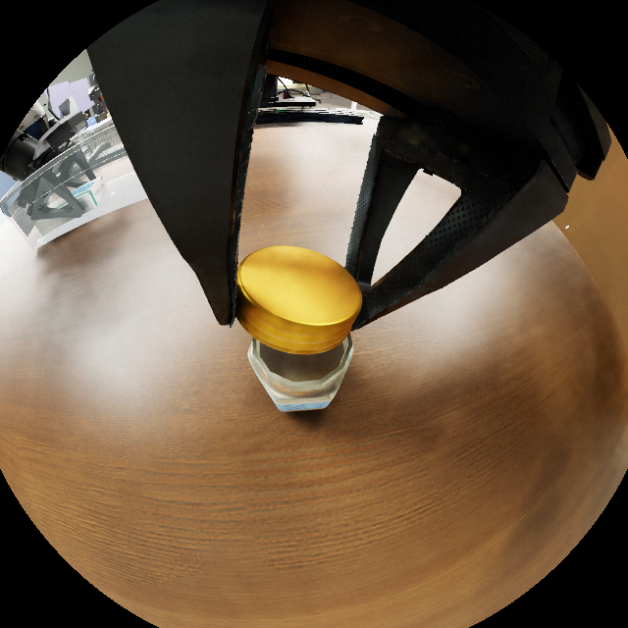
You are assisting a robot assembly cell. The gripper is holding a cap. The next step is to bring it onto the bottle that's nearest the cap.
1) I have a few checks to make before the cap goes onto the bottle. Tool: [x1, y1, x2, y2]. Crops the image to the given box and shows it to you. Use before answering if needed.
[180, 240, 380, 440]
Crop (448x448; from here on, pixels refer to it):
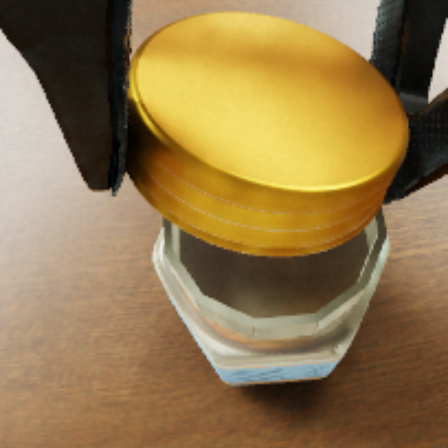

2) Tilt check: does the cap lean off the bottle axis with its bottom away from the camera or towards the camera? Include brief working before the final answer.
If it were straight, the cap would be seen about 33° from end-on
It's seen about 49° from end-on
Its rear end leans 49 - 33 = 16° away from the camera, so its bottom points towards the camera
=> towards

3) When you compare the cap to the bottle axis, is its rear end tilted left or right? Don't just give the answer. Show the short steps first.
Bottom at (256, 144)
10 mm back along its center line: (272, 92)
If it were straight, that would be at (256, 104)
The difference has a component of 15.5 px right
At about 7.35 px/mm, that's 15.5 / 7.35 = 2.1 mm
Its rear end leans asin(2.1 / 10) = 12° that way, so its bottom points left
=> right

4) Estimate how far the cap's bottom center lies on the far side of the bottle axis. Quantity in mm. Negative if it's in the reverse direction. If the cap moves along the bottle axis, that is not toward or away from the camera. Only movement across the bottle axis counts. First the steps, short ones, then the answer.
Bottom at (256, 144), bottle at (274, 216)
Gap along the axis ≈ 7.3 mm
Pushed straight on, it lands at (256, 169)
Its miss has a component of 47.1 px away from the camera
Scale that way ≈ 5.65 px/mm
Offset = 47.1 / 5.65 = 8.3 mm
=> 8.3

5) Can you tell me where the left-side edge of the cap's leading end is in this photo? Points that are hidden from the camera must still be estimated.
(121, 120)

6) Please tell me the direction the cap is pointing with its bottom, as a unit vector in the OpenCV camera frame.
[-0.27, 0.69, 0.67]

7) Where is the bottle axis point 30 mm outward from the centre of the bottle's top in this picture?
(280, 95)
